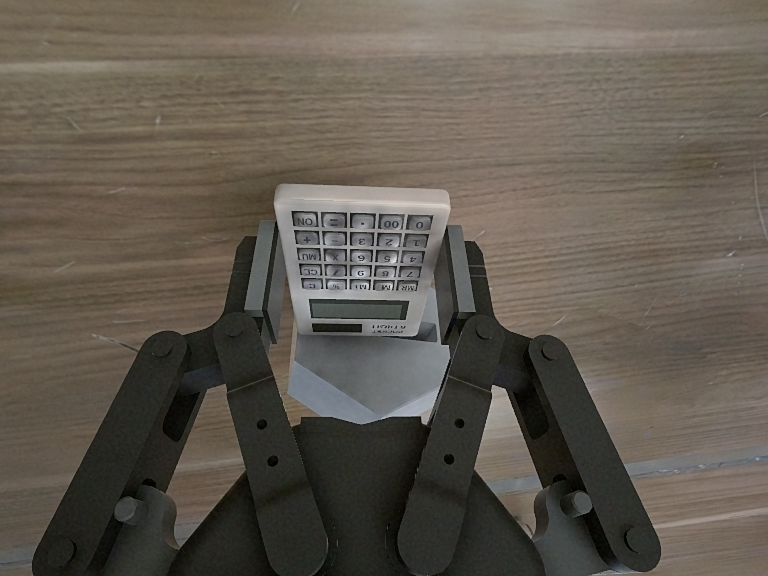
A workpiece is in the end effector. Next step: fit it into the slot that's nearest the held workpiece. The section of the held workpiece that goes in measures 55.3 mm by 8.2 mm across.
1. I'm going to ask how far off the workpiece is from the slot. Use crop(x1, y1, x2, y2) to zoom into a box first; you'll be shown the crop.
crop(210, 160, 570, 520)
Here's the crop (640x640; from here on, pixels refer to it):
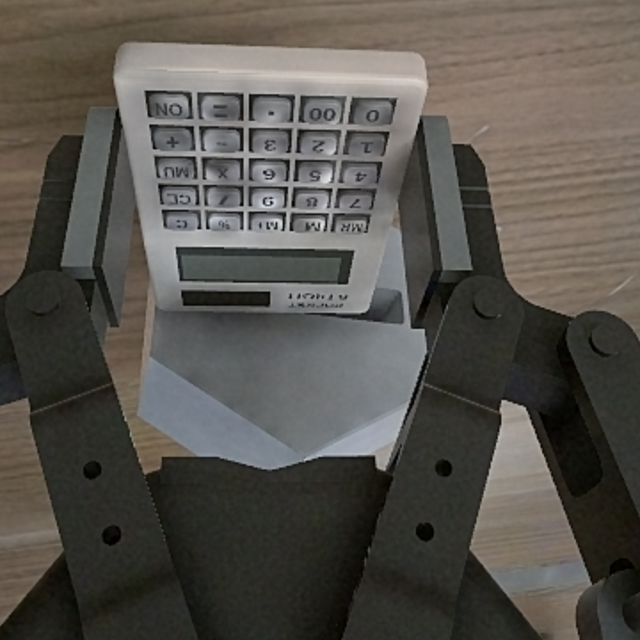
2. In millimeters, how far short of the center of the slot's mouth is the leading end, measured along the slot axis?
5.0 mm
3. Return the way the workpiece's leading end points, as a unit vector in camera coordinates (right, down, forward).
[-0.07, 0.56, 0.83]
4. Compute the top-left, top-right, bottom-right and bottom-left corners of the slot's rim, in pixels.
[198, 264], [401, 290], [405, 325], [195, 301]
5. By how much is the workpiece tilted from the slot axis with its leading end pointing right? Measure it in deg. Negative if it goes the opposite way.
9.2
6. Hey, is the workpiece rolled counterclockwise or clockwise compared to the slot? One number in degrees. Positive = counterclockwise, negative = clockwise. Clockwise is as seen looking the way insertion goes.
0.4
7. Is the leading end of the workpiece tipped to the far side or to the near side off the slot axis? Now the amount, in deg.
6.5 degrees to the far side
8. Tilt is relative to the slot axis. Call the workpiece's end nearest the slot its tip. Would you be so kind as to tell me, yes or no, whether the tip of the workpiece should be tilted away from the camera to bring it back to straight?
No
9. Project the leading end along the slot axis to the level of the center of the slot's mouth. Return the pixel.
[259, 310]
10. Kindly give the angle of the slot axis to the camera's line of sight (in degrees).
34.8
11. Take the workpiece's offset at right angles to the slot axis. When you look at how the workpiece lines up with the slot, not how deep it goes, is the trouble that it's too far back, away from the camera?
No
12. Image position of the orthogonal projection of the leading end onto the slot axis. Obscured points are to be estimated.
[307, 285]
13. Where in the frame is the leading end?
[263, 300]
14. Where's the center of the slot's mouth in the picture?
[303, 295]
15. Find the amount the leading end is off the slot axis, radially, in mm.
13.7
